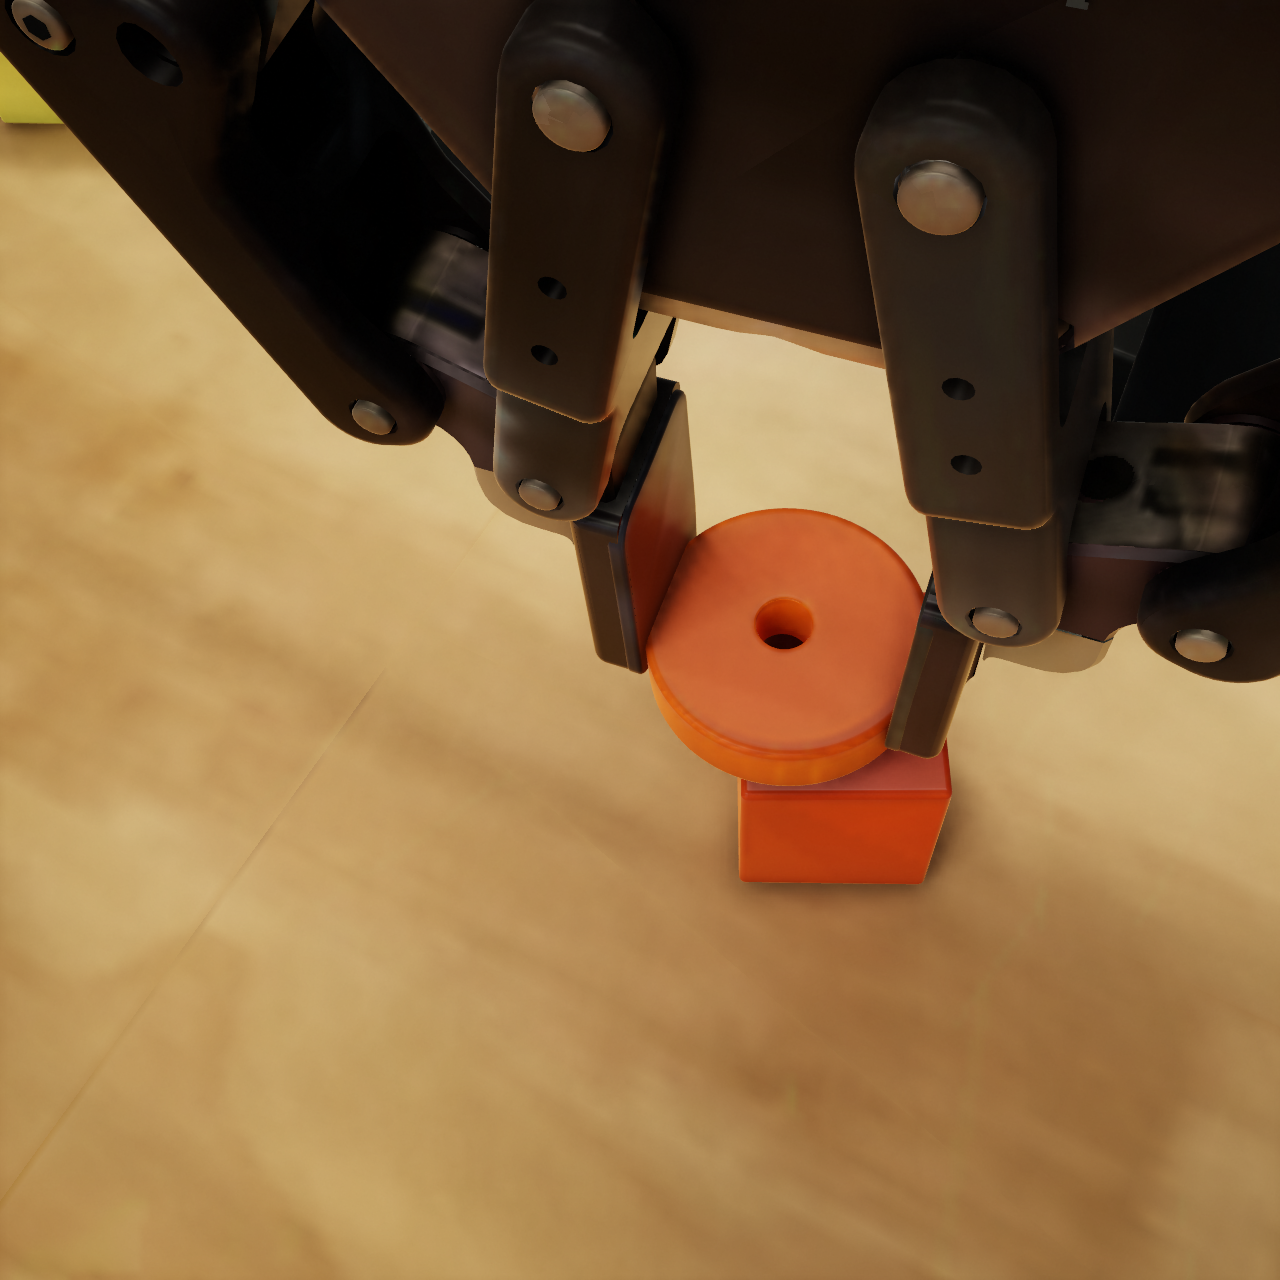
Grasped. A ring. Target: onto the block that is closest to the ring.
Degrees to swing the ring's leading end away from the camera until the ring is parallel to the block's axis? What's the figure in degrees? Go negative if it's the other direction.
-3

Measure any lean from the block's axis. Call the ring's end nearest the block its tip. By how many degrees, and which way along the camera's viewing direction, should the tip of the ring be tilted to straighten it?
3° toward the camera

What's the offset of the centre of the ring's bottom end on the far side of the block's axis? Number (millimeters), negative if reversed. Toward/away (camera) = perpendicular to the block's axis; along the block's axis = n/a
0

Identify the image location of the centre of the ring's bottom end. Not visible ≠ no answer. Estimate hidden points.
(785, 660)

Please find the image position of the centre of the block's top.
(840, 688)

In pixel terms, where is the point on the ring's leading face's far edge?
(801, 544)

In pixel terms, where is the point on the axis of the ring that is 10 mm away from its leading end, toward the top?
(787, 625)

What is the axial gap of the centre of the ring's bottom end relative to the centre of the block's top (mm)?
6

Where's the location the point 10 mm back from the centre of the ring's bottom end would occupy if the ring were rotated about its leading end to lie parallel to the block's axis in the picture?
(788, 622)

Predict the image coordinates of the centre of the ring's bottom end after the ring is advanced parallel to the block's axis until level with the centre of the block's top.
(783, 680)
